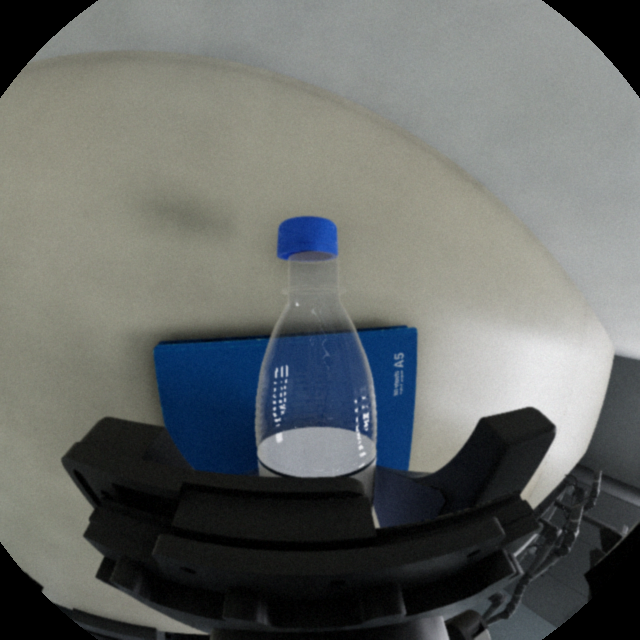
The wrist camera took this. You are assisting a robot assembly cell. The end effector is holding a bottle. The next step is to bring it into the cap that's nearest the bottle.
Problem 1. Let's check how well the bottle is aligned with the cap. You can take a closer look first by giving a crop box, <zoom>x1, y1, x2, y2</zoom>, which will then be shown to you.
<zoom>220, 210, 440, 430</zoom>
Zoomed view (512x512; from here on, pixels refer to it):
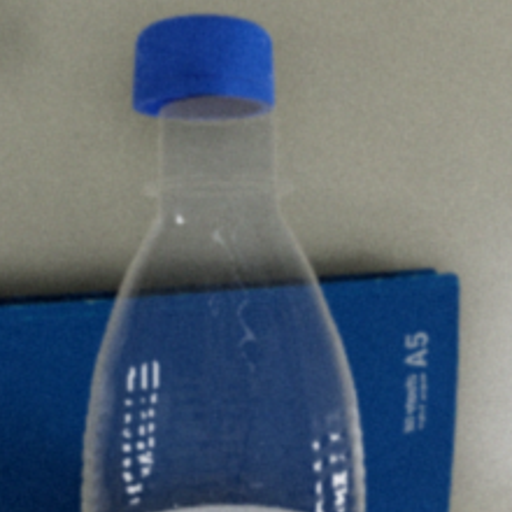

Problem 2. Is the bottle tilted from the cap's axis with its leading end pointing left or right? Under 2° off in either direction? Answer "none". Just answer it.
none

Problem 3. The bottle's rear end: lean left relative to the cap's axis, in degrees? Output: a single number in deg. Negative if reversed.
-1

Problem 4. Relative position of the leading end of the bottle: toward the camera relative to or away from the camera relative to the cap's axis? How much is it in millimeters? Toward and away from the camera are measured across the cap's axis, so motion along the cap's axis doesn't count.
Hard to tell from this view: somewhere between 11.0 mm toward and 1.0 mm away. A closer look or another angle would help.

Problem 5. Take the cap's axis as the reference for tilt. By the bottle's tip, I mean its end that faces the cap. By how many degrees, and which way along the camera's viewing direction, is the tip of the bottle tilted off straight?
4° away from the camera
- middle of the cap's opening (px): x=203, y=108
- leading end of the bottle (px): x=217, y=112
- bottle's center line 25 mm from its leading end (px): x=219, y=226
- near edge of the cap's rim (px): x=203, y=95
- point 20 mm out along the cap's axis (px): x=203, y=197
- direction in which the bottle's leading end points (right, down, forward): [-0.02, -1.00, 0.03]
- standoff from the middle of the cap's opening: 1.5 mm
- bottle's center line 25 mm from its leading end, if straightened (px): x=217, y=227
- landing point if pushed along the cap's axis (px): x=217, y=105
